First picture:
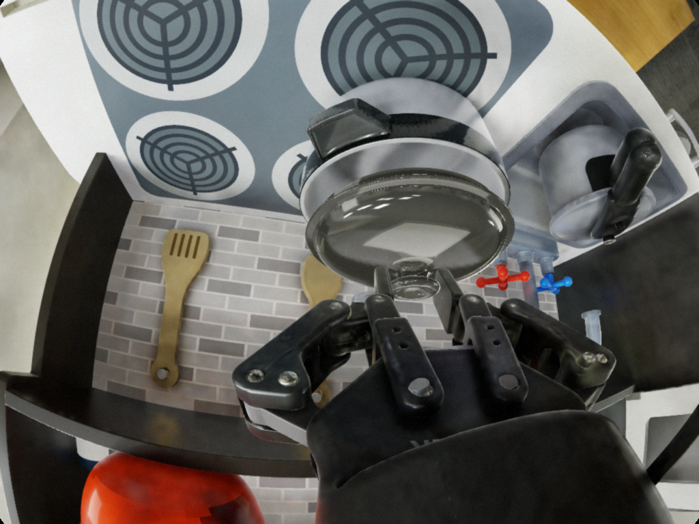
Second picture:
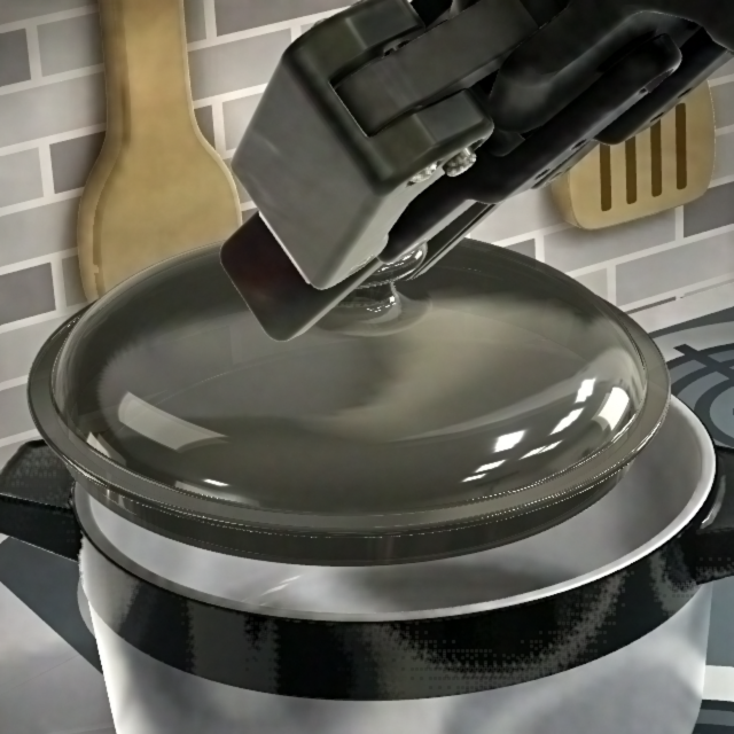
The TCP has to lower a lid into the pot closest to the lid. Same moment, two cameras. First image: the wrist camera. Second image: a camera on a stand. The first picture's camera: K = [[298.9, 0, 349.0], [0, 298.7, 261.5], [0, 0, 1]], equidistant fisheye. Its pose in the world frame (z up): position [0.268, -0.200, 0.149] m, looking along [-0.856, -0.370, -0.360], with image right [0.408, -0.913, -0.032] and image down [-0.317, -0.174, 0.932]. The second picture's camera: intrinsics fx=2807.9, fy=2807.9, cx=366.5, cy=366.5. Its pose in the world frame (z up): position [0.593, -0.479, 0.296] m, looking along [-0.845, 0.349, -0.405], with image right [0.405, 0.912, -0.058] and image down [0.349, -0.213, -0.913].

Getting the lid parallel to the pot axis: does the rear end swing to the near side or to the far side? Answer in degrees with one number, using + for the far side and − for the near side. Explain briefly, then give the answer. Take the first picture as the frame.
If it were straight, the lid would be seen about 63° from end-on
It's seen about 59° from end-on
Its rear end leans 63 - 59 = 4° to the near side, so its leading end points to the far side
Final answer: 4

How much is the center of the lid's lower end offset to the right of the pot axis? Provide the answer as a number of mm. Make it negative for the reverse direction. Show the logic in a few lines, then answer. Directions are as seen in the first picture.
Leading end at (410, 231), pot at (405, 212)
Gap along the axis ≈ 8.1 mm
Pushed straight in, it lands at (409, 219)
Its miss has a component of 3.0 px right
Scale that way ≈ 1.66 px/mm
Offset = 3.0 / 1.66 = 1.8 mm
Final answer: 1.8

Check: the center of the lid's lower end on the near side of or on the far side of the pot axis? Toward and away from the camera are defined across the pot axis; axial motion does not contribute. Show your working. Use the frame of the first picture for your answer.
The first picture: leading end at (410, 231), pot at (405, 212)
The second picture: leading end at (349, 421), pot at (393, 462)
Let g be the gap along the axis, d the offset away from the first picture's camera, and s the offset to the right in the first picture
s ≈ 1.8 mm
In the first picture it looks 11.2 mm out along the axis: 0.86 g + 0.51 d = 11.2
In the second picture it looks -8.1 mm across the axis (right is positive): -0.85 d - 0.52 s = -8.1
Solving: g = 8.0 mm, d = 8.4 mm
Final answer: Far side

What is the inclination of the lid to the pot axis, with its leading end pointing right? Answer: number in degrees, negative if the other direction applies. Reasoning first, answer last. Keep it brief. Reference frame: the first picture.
Leading end at (410, 231)
30 mm back along its center line: (412, 277)
If it were straight, that would be at (412, 279)
The difference has a component of 0.5 px right
At about 1.78 px/mm, that's 0.5 / 1.78 = 0.3 mm
Its rear end leans asin(0.3 / 30) = 1° that way, so its leading end points left
Final answer: -1

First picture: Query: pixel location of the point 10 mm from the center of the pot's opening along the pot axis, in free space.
(406, 227)

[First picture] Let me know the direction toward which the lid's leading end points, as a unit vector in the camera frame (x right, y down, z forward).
[0.04, -0.90, 0.43]

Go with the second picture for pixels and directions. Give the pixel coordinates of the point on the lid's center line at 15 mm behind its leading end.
(348, 351)

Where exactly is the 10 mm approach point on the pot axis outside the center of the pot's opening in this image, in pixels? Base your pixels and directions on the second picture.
(391, 415)

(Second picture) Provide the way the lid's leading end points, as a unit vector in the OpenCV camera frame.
[0.00, 0.90, 0.45]

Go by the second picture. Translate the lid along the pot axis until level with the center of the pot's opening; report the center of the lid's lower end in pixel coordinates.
(351, 458)
